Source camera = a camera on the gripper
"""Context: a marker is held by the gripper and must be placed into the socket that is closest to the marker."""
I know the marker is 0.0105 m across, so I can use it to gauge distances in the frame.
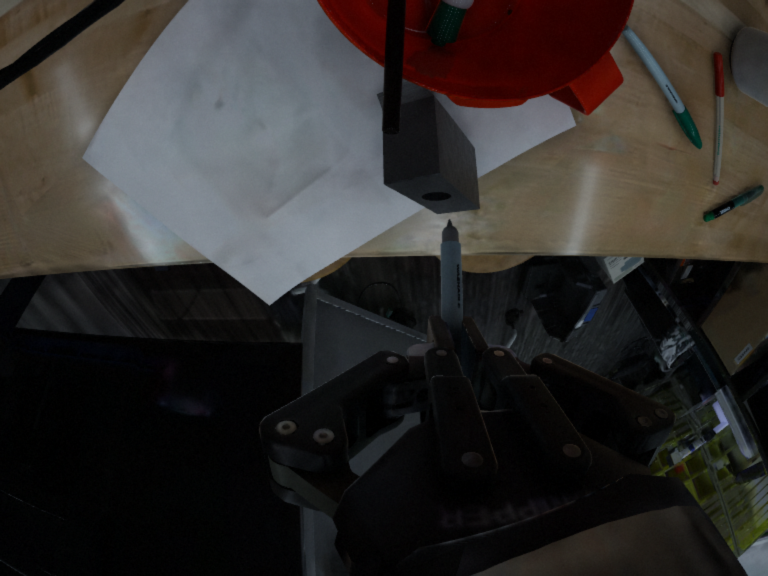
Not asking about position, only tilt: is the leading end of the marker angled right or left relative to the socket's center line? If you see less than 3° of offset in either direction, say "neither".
neither

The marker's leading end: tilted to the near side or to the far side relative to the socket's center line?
Far side

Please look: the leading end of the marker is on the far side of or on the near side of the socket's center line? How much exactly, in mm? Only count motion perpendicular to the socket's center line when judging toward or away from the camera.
Far side, 2.2 mm

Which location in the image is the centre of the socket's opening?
(436, 196)

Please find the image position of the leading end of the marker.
(449, 219)

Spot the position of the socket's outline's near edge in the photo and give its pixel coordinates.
(435, 192)

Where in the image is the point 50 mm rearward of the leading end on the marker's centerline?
(452, 313)

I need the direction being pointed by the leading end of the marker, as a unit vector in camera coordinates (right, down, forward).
[0.04, -0.96, 0.29]

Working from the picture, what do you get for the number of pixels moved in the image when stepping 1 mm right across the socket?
1.9

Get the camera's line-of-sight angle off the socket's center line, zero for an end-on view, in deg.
73°

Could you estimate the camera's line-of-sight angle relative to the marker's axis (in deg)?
62°

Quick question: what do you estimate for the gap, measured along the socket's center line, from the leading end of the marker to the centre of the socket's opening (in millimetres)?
12.2 mm

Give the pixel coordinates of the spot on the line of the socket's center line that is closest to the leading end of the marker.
(437, 218)

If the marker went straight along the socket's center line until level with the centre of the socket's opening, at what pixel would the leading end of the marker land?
(448, 197)
